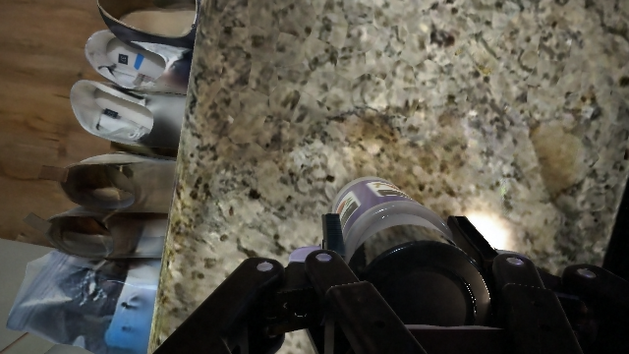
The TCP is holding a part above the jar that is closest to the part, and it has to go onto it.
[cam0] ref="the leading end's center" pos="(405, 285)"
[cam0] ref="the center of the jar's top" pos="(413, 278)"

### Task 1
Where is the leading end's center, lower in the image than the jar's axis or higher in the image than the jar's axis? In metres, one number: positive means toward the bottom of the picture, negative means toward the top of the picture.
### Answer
0.0025
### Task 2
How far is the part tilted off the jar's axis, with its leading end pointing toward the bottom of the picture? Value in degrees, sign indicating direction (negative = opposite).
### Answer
1
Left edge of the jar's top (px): (359, 278)
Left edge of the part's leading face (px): (343, 285)
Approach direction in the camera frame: [-0.01, -0.13, 0.99]
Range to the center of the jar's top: 14.9 cm
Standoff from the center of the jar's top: 0.0004 m
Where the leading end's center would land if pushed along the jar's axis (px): (405, 284)
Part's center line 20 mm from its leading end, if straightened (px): (421, 311)
